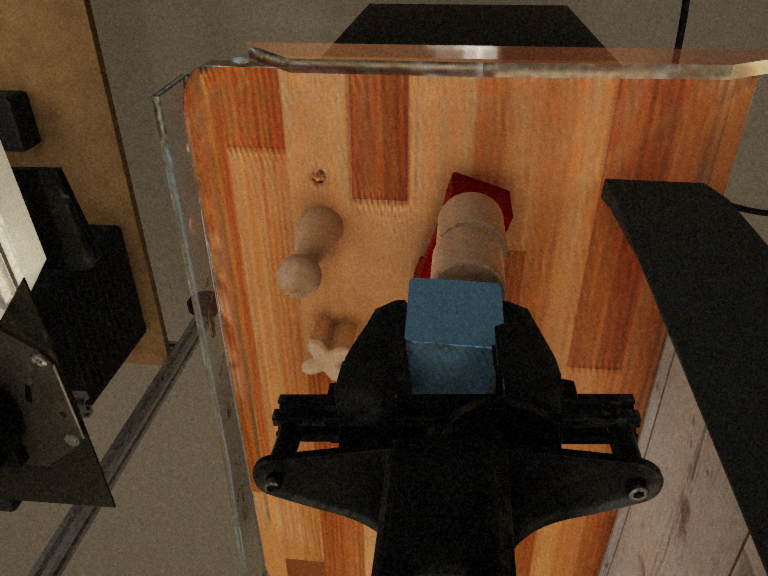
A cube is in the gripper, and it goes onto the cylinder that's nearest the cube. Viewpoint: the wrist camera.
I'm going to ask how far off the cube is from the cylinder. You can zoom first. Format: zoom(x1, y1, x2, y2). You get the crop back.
zoom(350, 190, 550, 390)
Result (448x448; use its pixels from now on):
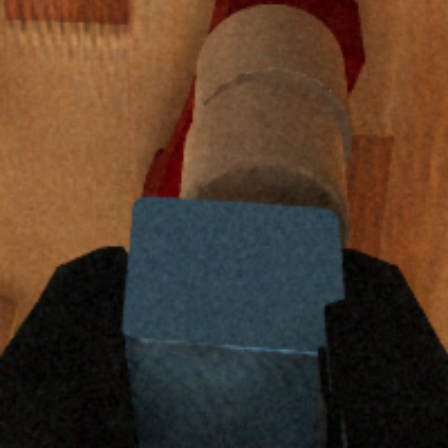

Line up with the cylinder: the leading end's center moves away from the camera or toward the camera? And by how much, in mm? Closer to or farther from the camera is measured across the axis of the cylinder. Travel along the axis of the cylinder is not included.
Away, 4.6 mm

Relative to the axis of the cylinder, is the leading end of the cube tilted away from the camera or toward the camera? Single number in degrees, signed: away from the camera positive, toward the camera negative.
-11

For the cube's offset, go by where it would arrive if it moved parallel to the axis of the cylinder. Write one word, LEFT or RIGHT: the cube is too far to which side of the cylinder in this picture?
LEFT

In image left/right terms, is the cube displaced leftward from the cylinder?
Yes

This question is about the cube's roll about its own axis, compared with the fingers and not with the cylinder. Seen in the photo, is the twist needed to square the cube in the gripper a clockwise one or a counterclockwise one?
It's a counterclockwise twist.

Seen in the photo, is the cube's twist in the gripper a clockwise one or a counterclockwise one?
It's a clockwise twist.
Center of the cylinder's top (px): (263, 236)
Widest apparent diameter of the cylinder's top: 172 px
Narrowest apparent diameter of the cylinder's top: 144 px
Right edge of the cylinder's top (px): (350, 238)
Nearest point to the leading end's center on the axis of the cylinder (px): (263, 295)
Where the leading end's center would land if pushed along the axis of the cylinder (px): (229, 212)
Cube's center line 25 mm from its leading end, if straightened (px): (223, 369)
